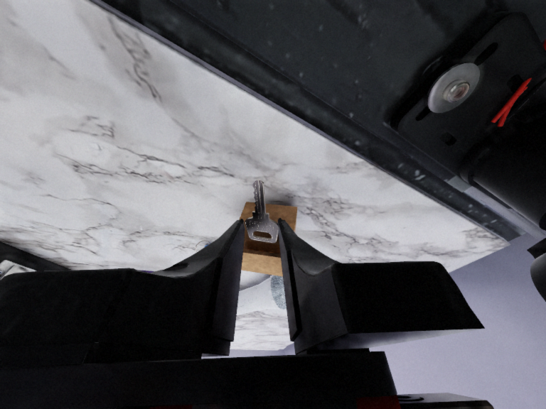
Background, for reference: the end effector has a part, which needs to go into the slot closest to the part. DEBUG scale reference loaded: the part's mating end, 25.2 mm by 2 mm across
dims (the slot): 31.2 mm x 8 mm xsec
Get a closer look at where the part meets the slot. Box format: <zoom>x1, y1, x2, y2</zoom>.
<zoom>220, 170, 340, 290</zoom>
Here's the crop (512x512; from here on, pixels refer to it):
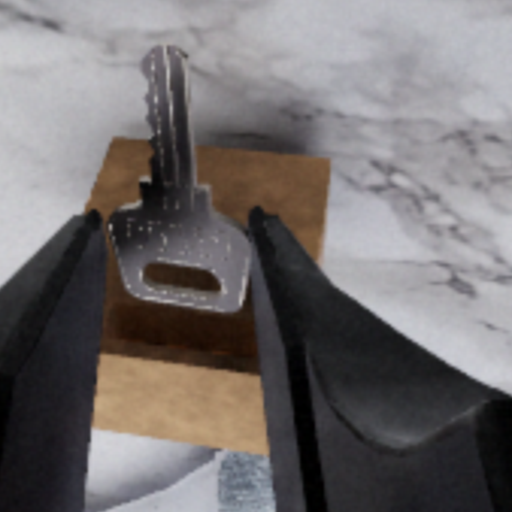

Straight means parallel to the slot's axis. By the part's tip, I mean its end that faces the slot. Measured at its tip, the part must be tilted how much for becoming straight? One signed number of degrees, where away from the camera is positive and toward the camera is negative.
+12°

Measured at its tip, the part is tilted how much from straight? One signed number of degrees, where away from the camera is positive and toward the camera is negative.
-12°

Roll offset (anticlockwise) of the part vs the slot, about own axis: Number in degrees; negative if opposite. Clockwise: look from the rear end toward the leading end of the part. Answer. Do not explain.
-5

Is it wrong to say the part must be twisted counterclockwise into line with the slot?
No
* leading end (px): (184, 303)
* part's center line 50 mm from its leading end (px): (163, 52)
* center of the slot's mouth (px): (187, 330)

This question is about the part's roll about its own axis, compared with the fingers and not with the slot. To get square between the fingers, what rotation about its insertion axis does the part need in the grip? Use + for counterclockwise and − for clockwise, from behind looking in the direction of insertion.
17°

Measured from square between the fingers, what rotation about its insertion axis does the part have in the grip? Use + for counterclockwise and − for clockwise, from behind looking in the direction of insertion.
-17°

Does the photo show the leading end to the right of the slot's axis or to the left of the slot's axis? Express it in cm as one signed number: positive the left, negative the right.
-0.01

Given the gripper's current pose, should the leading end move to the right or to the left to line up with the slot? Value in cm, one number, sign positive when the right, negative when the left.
-0.01
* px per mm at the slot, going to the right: 5.4
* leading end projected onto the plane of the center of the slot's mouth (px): (187, 328)
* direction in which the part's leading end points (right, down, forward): [0.04, 0.85, 0.53]
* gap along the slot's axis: 0.78 cm
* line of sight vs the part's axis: 48 degrees
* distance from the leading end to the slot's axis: 0.05 cm
